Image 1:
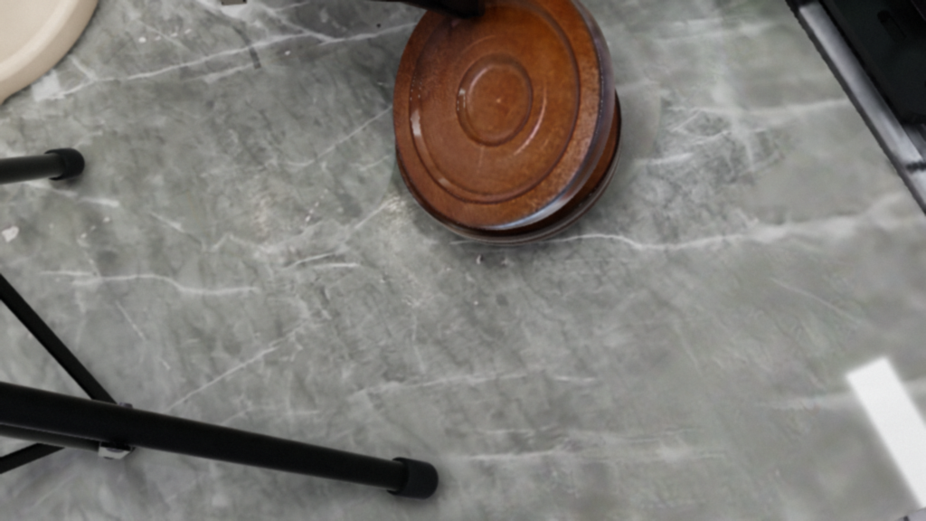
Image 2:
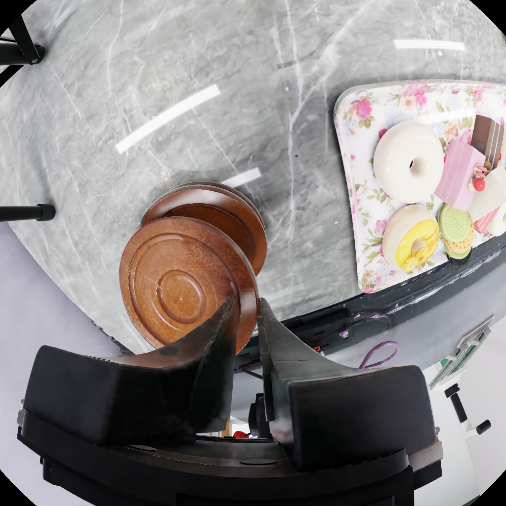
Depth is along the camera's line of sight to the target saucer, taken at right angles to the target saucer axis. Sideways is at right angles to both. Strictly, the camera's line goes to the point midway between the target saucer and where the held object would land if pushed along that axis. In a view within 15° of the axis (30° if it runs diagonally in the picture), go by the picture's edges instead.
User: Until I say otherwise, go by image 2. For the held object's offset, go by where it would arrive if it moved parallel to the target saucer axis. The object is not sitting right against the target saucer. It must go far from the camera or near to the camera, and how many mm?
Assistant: Near to the camera, by 9.8 mm.
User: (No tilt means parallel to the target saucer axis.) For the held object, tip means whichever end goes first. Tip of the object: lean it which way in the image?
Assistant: Left
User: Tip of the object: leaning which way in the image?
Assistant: Right
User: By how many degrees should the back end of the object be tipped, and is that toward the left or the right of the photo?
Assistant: 22°, toward the right.
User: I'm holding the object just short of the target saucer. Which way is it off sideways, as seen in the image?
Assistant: Left.
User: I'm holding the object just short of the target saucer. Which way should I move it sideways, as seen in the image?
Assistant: Right.
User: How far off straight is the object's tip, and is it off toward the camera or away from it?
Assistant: 19°, away from the camera
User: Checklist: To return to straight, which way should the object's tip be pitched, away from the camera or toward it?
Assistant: The tip should be pitched 19° toward the camera.
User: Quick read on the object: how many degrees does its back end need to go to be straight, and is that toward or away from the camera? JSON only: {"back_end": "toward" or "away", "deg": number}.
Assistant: {"back_end": "away", "deg": 19}
